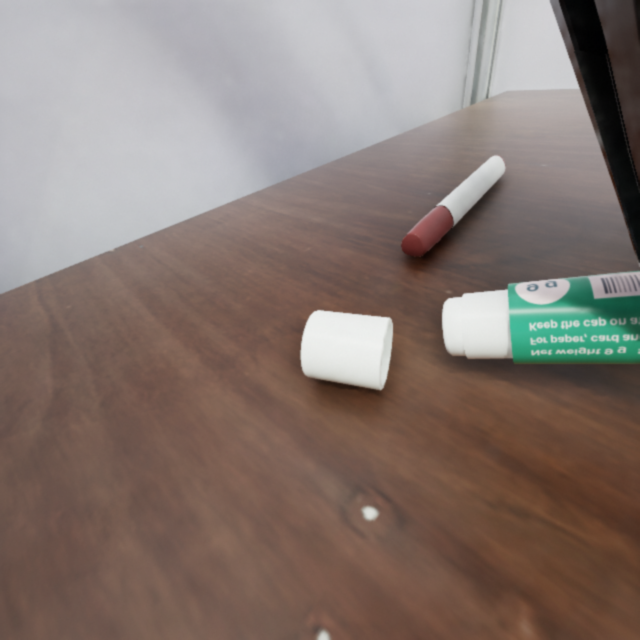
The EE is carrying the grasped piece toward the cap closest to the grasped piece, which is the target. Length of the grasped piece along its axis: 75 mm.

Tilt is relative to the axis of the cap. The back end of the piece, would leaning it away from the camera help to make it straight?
Yes

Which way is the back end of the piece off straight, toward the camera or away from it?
Toward the camera, by 12.5°.

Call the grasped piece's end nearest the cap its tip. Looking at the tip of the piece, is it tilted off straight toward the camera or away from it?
Away

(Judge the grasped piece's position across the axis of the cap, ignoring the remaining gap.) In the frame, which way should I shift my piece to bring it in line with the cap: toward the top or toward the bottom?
bottom

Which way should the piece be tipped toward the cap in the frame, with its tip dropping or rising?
rising

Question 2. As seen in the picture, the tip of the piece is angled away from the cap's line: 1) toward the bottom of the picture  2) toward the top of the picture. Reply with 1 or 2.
1
